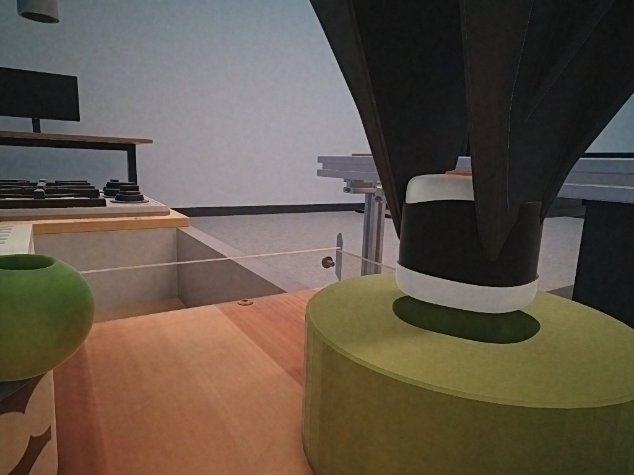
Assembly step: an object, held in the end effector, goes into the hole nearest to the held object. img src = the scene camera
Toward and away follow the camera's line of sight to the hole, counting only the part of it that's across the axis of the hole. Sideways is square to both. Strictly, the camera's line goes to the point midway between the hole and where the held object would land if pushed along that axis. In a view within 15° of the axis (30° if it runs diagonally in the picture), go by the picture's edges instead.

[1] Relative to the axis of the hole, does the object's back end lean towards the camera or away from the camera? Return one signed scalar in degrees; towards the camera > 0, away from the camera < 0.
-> 0.3
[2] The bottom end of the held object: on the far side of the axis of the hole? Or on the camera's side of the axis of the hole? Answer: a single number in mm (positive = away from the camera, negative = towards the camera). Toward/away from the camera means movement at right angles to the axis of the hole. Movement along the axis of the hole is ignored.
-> 3.6
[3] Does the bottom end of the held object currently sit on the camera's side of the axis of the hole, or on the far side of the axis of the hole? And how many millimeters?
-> far side, 3.6 mm
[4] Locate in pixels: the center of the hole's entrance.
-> (462, 313)
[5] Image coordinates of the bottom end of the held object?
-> (461, 292)
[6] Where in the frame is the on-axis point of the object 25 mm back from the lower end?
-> (471, 199)
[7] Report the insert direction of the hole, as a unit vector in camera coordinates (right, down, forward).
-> [-0.04, 0.98, 0.18]
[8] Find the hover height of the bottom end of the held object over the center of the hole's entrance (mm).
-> 4.6 mm
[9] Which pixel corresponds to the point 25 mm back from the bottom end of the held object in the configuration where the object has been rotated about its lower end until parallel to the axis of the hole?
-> (470, 199)
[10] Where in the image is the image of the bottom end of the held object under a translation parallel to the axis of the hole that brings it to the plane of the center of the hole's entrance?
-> (459, 308)
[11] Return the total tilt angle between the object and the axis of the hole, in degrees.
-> 0.3°
